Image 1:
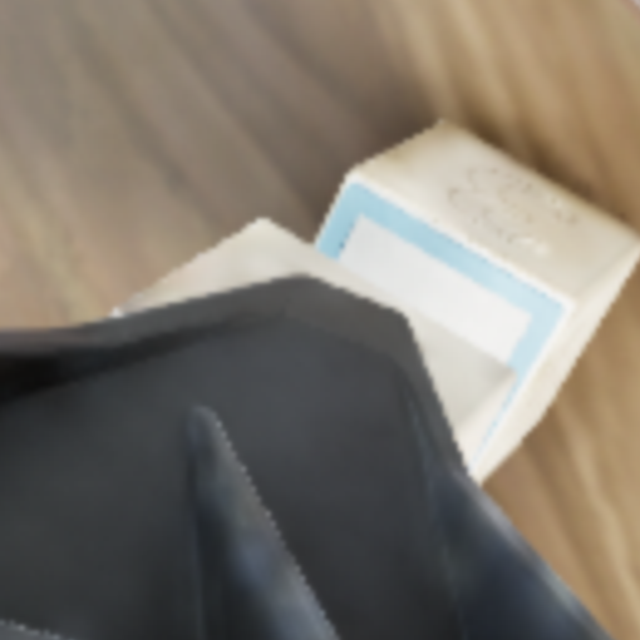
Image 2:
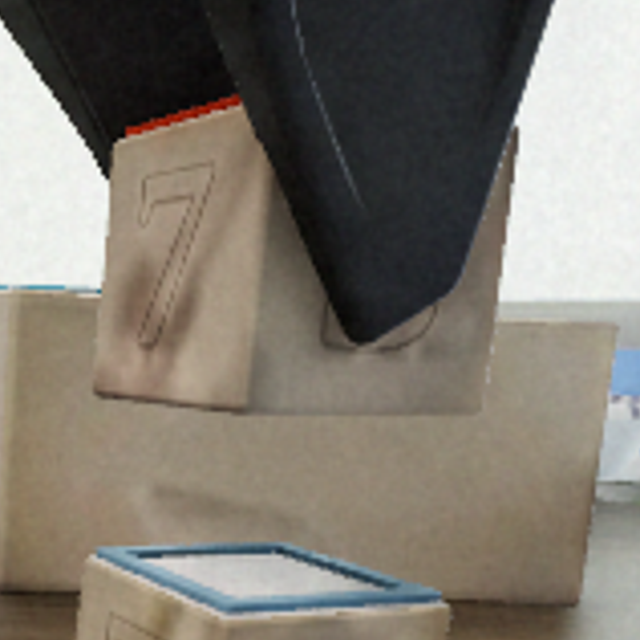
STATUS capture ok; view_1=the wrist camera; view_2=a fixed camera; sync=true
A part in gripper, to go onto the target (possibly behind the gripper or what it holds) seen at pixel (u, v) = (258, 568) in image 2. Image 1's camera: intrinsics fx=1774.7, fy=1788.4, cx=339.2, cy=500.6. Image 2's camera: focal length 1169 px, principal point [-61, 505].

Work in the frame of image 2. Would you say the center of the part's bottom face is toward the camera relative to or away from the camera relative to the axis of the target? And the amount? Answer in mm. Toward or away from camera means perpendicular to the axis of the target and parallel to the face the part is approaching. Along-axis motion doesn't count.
0 mm
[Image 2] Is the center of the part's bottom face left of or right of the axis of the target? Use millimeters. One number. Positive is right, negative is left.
0
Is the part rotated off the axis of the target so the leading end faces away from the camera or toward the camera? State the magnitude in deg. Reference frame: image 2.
0°
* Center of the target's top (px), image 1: [400, 347]
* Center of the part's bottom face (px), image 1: [334, 405]
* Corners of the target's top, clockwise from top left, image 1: [346, 172], [566, 310], [450, 511], [249, 381]
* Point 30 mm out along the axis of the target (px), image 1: [286, 455]
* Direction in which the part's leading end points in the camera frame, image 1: [0.39, -0.44, 0.81]
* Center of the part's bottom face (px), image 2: [276, 405]
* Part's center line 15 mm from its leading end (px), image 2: [285, 263]
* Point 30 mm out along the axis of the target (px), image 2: [283, 291]
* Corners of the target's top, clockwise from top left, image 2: [86, 546], [282, 541], [454, 594], [227, 605]
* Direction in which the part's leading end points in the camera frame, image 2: [-0.02, 0.99, 0.14]
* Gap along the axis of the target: 18 mm
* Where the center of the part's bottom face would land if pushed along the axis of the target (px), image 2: [261, 568]
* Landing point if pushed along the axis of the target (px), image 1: [398, 345]
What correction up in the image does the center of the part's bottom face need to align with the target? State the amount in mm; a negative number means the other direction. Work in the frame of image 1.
0
